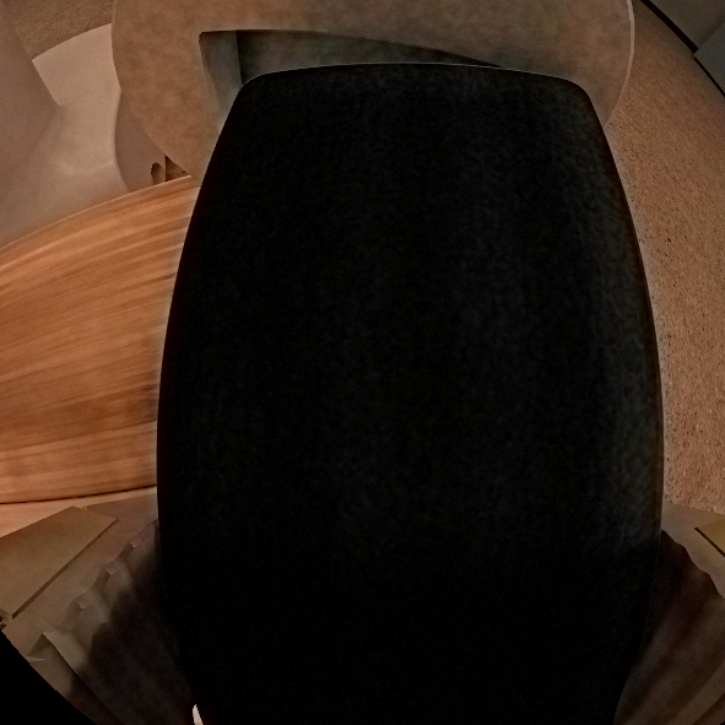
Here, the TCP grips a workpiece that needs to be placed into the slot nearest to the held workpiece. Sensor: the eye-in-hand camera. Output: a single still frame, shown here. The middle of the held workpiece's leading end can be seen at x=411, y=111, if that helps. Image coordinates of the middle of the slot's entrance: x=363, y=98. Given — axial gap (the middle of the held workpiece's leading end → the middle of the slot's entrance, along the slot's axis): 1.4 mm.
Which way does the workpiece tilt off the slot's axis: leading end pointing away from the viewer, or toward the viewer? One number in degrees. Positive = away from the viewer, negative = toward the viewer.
-1

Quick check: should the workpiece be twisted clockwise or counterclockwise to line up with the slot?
clockwise

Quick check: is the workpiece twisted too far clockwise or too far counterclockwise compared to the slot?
counterclockwise

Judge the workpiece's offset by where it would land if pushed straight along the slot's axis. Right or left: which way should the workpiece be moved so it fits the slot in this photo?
left

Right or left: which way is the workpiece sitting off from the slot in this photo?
right

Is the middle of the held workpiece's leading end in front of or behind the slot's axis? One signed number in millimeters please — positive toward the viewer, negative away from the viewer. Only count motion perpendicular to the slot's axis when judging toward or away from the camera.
-1.9

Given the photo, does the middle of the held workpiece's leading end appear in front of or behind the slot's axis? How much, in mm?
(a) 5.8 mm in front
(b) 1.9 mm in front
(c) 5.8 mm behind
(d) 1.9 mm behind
d
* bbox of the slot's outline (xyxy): [197, 32, 543, 167]
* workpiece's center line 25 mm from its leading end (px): x=409, y=220
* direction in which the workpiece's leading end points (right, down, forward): [0.02, -0.96, 0.28]
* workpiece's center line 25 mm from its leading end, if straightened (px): x=413, y=219
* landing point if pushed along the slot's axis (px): x=411, y=107
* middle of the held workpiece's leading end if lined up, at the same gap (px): x=363, y=102
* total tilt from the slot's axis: 1°
